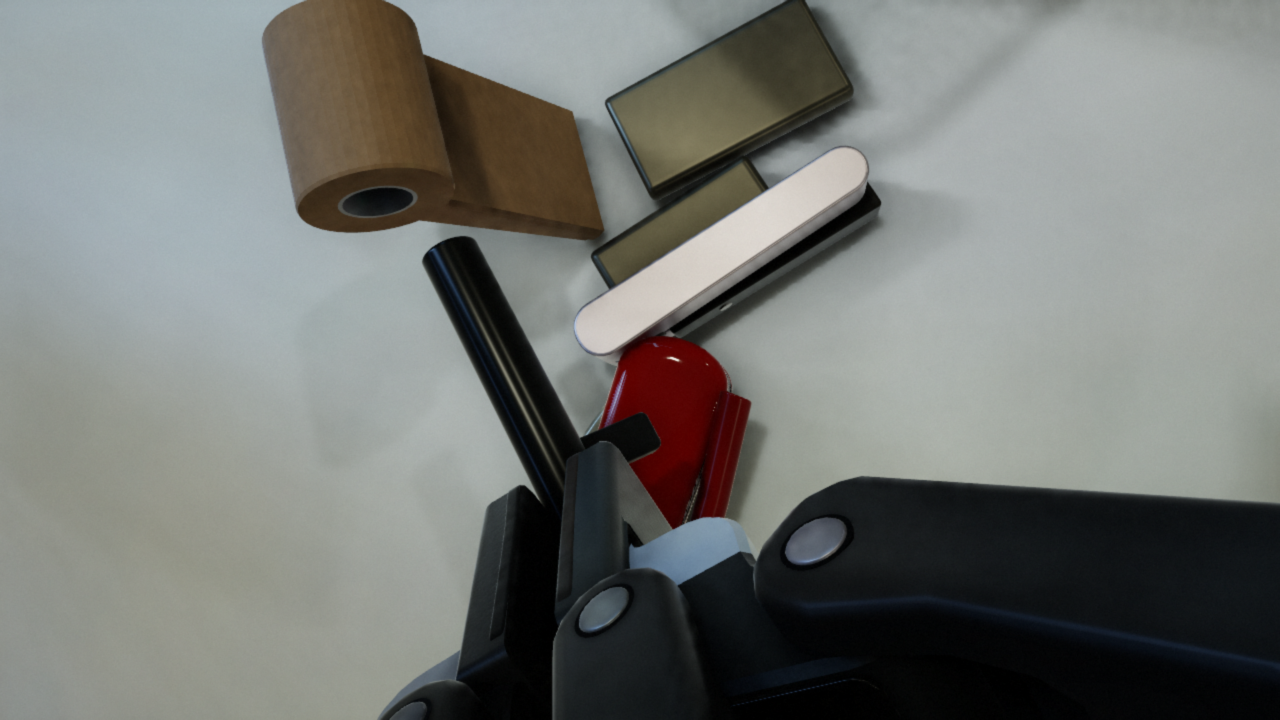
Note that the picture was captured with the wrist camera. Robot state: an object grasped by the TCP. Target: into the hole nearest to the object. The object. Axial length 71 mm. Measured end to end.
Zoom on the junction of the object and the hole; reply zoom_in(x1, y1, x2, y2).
zoom_in(230, 70, 630, 470)
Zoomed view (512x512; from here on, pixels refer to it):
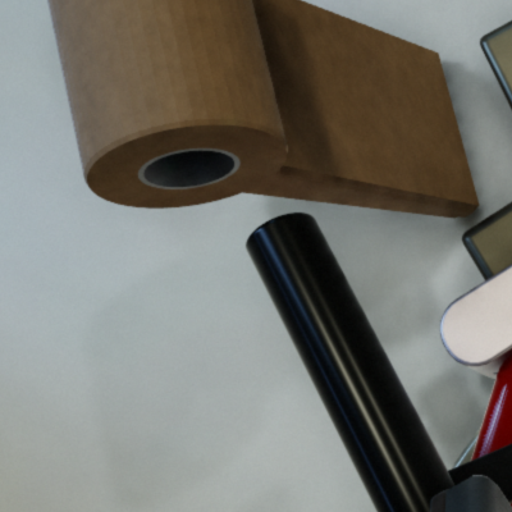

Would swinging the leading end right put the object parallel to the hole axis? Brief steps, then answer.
Leading end at (279, 231)
30 mm back along its center line: (393, 453)
If it were straight, that would be at (338, 478)
The difference has a component of 57.2 px right
At about 8.99 px/mm, that's 57.2 / 8.99 = 6.4 mm
Its rear end leans asin(6.4 / 30) = 12° that way, so its leading end points left
Answer: yes

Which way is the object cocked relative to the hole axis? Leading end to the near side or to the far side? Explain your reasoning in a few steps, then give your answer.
If it were straight, the object would be seen about 71° from end-on
It's seen about 65° from end-on
Its rear end leans 71 - 65 = 6° to the near side, so its leading end points to the far side
Answer: far side

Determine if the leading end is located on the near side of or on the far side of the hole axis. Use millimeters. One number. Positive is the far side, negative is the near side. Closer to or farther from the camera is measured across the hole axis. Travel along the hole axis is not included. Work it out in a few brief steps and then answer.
Leading end at (279, 231), hole at (189, 169)
Gap along the axis ≈ 10.6 mm
Pushed straight in, it lands at (260, 149)
Its miss has a component of 7.9 px to the near side
Scale that way ≈ 3.41 px/mm
Offset = 7.9 / 3.41 = 2.3 mm
Answer: -2.3
